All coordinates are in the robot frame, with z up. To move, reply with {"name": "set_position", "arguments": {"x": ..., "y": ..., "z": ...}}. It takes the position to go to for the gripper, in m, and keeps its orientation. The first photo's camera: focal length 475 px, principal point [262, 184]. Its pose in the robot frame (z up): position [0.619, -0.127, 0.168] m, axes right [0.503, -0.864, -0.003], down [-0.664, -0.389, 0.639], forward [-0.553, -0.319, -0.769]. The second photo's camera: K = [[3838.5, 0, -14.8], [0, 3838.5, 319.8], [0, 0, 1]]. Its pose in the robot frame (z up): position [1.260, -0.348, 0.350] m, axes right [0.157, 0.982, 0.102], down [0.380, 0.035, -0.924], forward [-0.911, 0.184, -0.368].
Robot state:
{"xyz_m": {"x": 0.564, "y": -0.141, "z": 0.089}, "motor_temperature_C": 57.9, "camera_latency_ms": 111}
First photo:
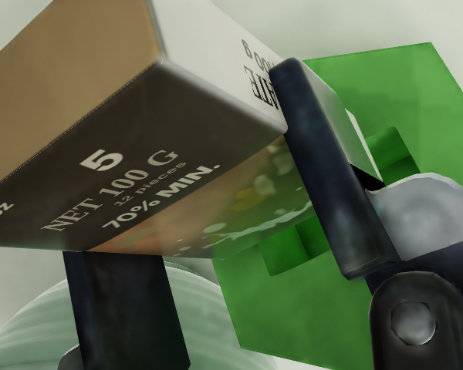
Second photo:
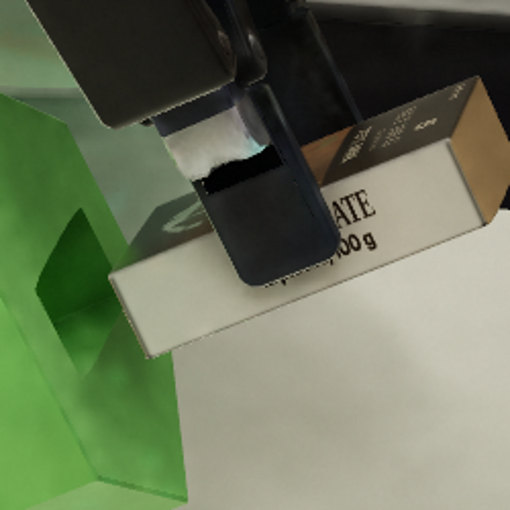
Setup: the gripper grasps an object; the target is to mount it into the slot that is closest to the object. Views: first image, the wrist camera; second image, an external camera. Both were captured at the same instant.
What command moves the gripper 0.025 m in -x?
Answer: {"name": "set_position", "arguments": {"x": 0.539, "y": -0.141, "z": 0.089}}
